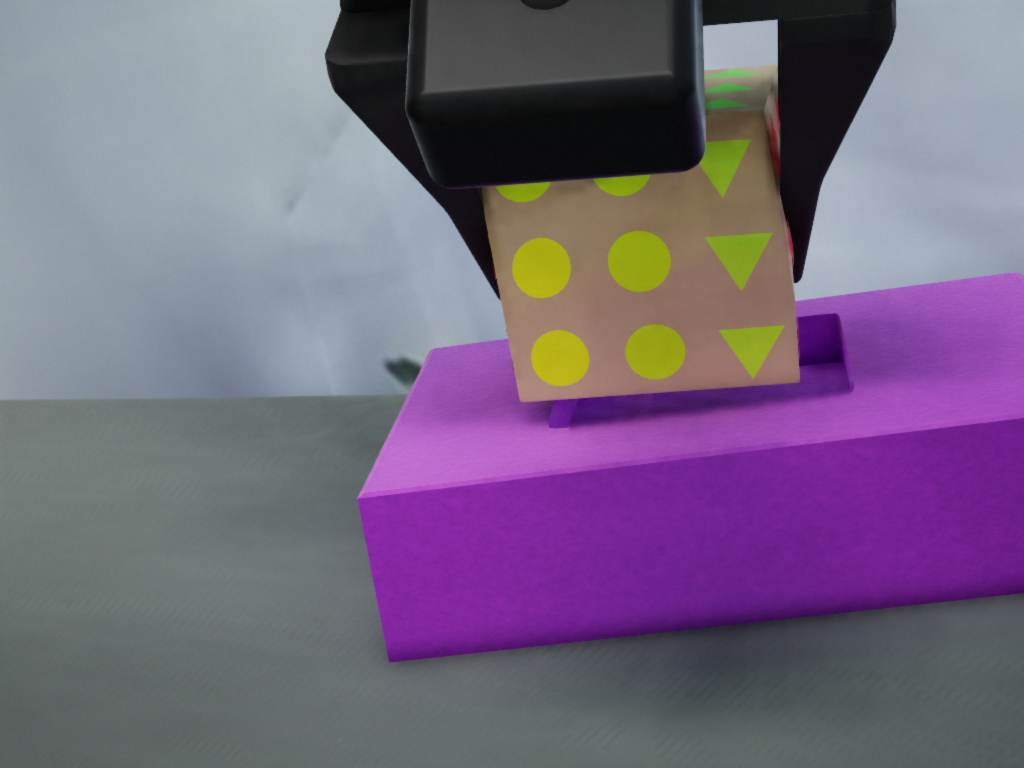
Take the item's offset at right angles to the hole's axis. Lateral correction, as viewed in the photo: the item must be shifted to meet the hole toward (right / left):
Right
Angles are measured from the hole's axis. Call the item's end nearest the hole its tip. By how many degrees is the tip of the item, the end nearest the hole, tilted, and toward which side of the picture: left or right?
3° to the left
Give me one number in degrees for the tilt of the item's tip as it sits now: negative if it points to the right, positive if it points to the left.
+3°
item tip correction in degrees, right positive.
3
